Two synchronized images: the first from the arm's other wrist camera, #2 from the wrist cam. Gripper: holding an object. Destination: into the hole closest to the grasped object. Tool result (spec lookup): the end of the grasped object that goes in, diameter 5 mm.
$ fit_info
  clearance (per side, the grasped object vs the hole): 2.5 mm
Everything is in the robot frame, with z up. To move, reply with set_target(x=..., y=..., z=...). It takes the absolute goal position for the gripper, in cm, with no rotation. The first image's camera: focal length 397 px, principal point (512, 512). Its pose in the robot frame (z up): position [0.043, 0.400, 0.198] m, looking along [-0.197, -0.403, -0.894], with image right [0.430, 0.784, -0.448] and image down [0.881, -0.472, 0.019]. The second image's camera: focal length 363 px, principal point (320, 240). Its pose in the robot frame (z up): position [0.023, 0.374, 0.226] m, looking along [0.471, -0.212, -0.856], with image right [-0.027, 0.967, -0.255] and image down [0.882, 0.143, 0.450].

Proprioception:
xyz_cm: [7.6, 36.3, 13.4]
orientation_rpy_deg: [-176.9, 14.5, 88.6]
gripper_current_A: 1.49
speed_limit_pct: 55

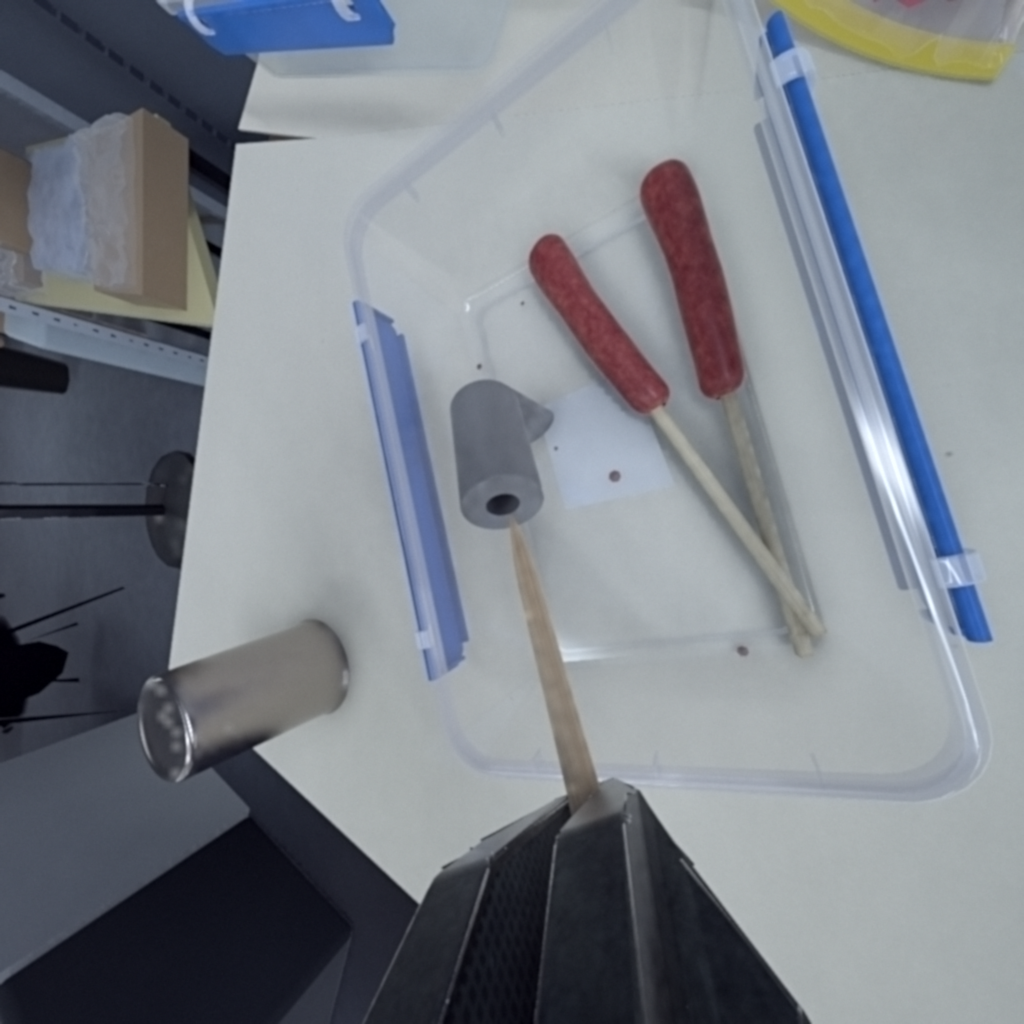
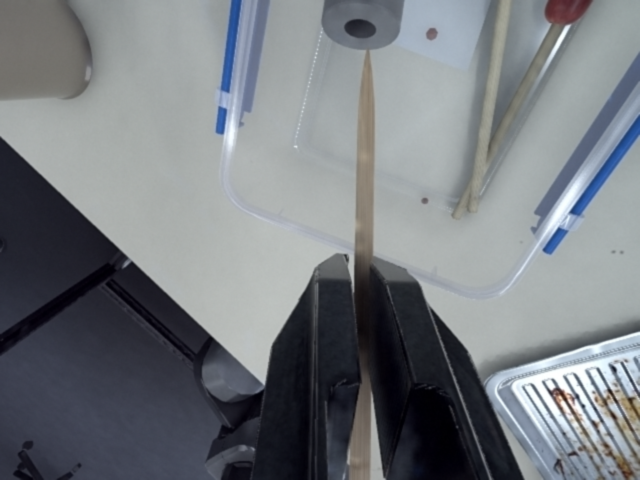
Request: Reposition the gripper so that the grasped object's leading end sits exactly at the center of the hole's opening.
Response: set_target(x=7.1, y=35.9, z=12.8)
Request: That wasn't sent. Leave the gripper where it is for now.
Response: set_target(x=7.6, y=36.3, z=13.4)
